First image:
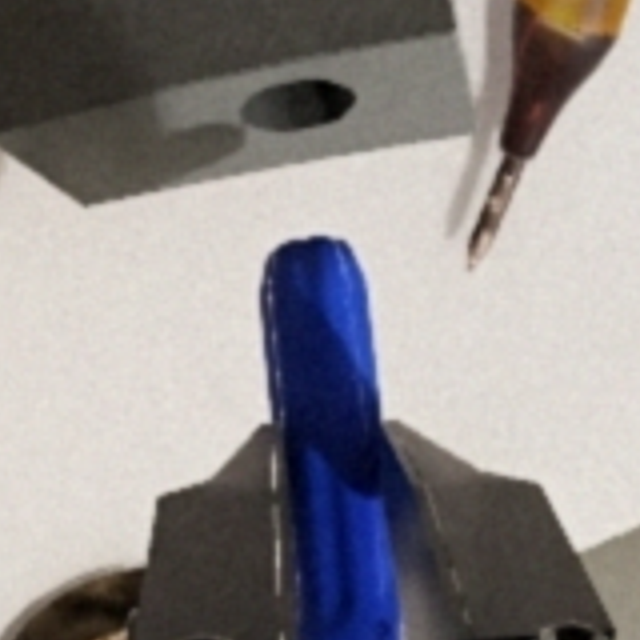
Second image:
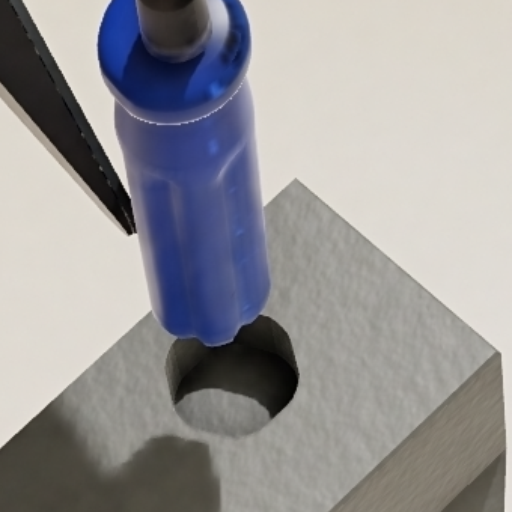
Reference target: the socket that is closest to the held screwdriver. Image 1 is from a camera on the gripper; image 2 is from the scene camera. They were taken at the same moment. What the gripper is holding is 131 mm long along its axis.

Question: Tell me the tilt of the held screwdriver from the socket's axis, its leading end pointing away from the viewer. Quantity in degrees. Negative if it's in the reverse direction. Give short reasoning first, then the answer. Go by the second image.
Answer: Leading end at [211, 303]
50 mm back along its center line: [180, 103]
If it were straight, that would be at [162, 80]
The difference has a component of 25.9 px toward the viewer
At about 8.78 px/mm, that's 25.9 / 8.78 = 2.9 mm
Its back end leans asin(2.9 / 50) = 3° that way, so its leading end points away from the viewer
Final answer: 3
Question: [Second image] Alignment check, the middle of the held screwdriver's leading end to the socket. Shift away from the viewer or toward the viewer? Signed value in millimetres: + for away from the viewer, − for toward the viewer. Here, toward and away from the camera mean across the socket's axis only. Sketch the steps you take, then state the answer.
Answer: The second image: leading end at [211, 303], socket at [231, 371]
The first image: leading end at [307, 242], socket at [297, 106]
Let g be the gap along the axis, d the offset away from the second image's camera, and s the offset to the right in the second image
s ≈ -0.6 mm
In the second image it looks 7.9 mm out along the axis: 0.43 g + 0.9 d = 7.9
In the first image it looks 17.9 mm out along the axis: 0.91 g - 0.39 d + 0.16 s = 17.9
Solving: g = 19.5 mm, d = -0.6 mm
Final answer: 0.6
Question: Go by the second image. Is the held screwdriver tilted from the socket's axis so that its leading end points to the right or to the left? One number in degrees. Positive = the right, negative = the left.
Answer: -1
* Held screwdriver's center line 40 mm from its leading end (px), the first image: [340, 549]
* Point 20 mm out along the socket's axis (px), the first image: [313, 244]
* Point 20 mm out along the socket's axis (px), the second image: [215, 295]
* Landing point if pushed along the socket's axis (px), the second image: [227, 377]
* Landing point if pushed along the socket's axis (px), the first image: [292, 108]
